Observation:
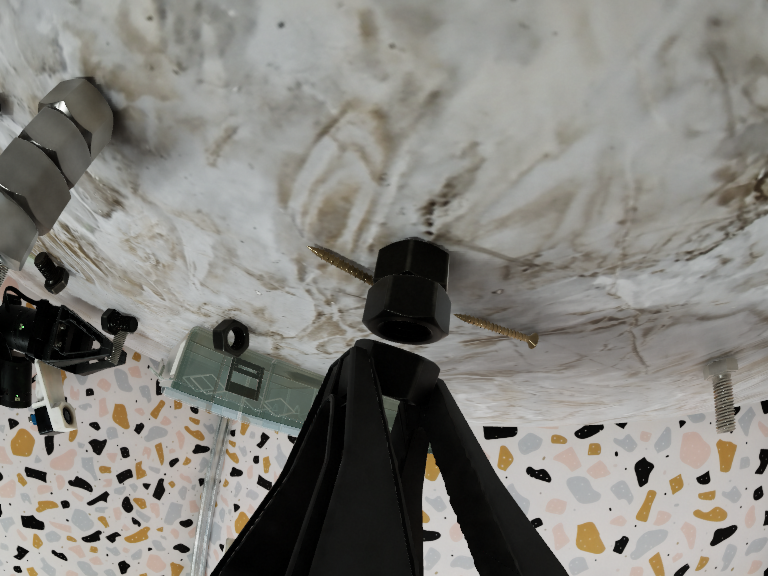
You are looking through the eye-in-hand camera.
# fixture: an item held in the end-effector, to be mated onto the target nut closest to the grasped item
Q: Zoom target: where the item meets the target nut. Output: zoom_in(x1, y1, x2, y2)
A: zoom_in(300, 270, 470, 440)
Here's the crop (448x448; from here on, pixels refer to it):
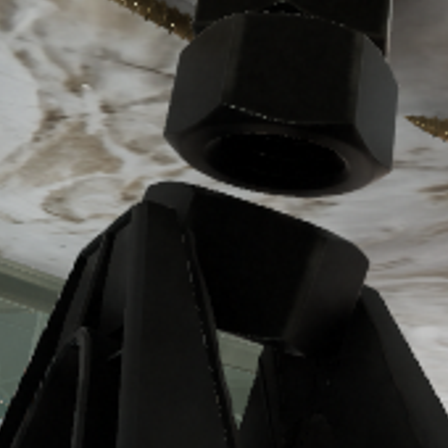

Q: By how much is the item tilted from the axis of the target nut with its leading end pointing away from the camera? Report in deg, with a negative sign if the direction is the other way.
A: -12

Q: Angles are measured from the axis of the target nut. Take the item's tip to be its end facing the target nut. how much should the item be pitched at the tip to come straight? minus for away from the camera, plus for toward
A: -12°

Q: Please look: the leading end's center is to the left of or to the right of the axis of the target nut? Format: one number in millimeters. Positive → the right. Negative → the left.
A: -1

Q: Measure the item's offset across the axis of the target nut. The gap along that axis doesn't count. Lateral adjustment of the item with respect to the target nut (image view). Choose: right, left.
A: Right

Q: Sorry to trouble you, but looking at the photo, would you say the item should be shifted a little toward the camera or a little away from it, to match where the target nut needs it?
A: toward

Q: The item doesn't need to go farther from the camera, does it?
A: No, it doesn't.

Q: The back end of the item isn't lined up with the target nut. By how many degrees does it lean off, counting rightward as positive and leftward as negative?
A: -11°

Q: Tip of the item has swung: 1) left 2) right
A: 2
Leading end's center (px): x=262, y=214
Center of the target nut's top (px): x=276, y=164
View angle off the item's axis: 85 degrees
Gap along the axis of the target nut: 5 mm
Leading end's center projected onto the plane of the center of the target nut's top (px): x=269, y=169
